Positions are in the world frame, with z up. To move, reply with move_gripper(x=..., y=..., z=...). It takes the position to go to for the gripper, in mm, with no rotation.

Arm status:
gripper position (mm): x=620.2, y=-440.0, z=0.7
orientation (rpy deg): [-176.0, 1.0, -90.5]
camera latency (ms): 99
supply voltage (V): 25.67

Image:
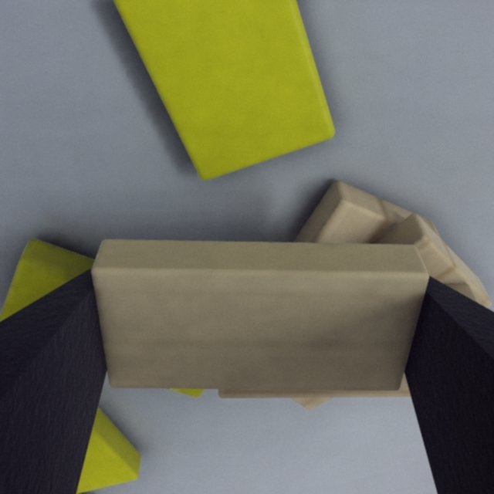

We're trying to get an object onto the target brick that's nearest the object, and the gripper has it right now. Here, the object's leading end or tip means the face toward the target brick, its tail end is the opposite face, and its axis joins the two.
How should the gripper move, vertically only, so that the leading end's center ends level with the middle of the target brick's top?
move_gripper(x=620.2, y=-440.0, z=-2.5)

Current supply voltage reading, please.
25.67 V

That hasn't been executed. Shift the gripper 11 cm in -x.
move_gripper(x=510.2, y=-440.0, z=0.7)
